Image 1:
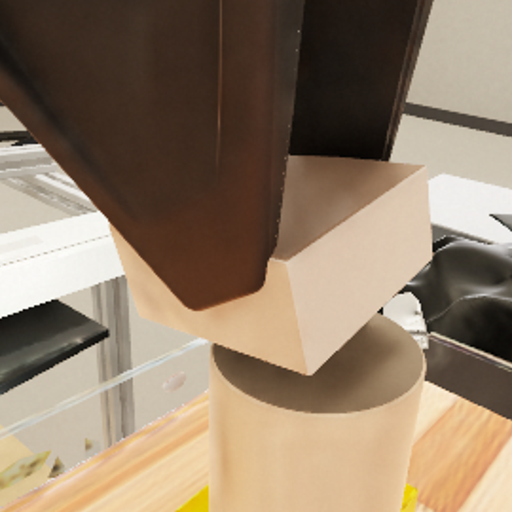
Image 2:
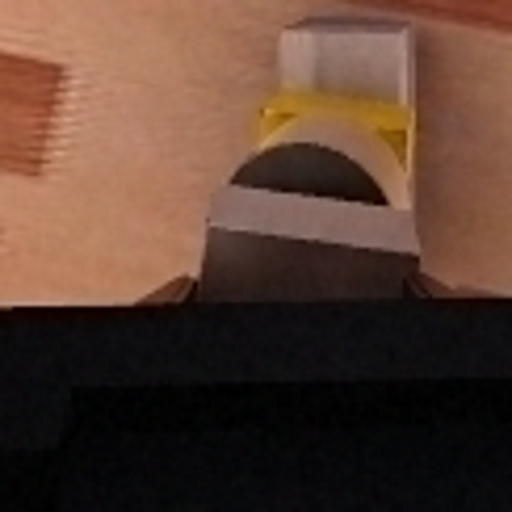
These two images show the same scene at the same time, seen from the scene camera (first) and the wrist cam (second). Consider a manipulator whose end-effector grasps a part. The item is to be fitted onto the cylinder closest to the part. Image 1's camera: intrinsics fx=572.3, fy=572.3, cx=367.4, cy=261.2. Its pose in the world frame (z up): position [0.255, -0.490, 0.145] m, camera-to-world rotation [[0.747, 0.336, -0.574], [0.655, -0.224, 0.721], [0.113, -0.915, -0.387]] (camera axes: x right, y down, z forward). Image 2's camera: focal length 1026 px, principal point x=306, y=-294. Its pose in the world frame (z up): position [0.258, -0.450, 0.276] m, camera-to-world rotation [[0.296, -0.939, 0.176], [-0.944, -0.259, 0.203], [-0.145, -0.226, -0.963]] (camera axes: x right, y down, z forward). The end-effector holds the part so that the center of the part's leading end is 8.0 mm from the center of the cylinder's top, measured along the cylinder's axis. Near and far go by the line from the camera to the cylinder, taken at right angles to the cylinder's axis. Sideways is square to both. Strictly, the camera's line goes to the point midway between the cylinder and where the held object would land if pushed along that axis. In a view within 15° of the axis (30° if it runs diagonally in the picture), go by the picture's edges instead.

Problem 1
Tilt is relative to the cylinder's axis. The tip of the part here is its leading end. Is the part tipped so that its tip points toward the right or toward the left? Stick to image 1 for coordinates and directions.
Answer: Its tip points toward the right.
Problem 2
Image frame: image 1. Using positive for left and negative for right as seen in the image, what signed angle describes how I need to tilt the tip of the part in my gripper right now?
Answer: 13°
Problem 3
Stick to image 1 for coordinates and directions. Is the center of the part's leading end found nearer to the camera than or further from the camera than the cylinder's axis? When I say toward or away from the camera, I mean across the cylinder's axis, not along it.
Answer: further
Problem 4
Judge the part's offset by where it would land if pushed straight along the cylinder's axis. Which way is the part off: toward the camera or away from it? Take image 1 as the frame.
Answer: Away from the camera, 2 mm.
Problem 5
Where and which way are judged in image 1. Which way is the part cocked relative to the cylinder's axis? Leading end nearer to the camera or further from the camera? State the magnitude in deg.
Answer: 4 degrees further
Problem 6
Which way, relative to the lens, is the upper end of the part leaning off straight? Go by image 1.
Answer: Toward the lens
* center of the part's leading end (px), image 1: x=292, y=288
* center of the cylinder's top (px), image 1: x=320, y=346
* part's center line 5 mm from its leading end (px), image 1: x=286, y=256
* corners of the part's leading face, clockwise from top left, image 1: x=138, y=319, x=281, y=230, x=434, y=258, x=309, y=380
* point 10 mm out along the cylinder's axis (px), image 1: x=326, y=283
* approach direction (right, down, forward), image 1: [-0.11, 0.91, 0.39]
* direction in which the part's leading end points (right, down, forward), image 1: [0.11, 0.88, 0.46]
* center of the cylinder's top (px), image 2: x=303, y=243
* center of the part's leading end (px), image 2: x=298, y=295
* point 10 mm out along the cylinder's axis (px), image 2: x=293, y=262
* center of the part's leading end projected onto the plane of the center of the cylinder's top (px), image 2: x=306, y=278
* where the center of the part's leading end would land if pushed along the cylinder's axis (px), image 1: x=288, y=337
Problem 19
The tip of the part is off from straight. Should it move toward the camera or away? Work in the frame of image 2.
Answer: away
